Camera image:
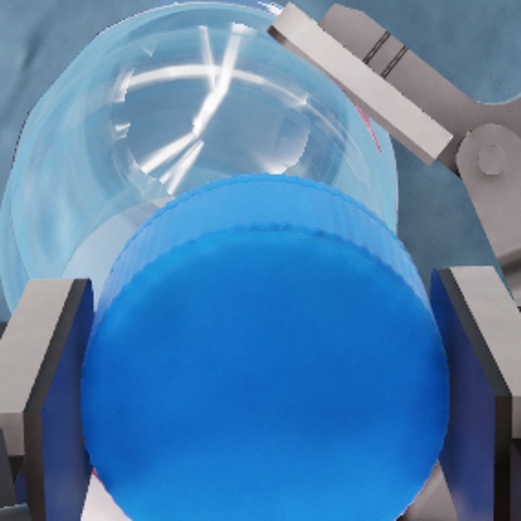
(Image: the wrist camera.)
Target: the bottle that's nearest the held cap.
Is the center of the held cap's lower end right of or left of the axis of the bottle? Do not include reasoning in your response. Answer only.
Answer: right

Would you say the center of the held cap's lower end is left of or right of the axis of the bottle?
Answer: right

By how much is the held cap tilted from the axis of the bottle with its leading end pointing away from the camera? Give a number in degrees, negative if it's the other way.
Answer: -5

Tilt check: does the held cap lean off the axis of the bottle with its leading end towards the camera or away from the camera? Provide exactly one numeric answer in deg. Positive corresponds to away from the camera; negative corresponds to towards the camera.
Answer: -5

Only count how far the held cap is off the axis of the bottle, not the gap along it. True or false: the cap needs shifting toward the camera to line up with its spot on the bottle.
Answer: False

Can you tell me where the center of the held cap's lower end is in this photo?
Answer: (263, 332)

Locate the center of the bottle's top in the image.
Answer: (186, 328)

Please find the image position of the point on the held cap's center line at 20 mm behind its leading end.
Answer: (266, 407)

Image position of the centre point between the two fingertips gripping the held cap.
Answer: (264, 371)

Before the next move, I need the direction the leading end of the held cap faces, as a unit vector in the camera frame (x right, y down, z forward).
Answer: [-0.05, -0.16, 0.99]

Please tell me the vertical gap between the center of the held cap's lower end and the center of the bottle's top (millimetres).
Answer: 4.0 mm

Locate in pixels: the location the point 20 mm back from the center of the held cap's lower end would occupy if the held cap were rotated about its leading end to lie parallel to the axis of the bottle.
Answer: (267, 391)

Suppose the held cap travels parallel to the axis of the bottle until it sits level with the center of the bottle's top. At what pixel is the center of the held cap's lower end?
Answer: (262, 322)
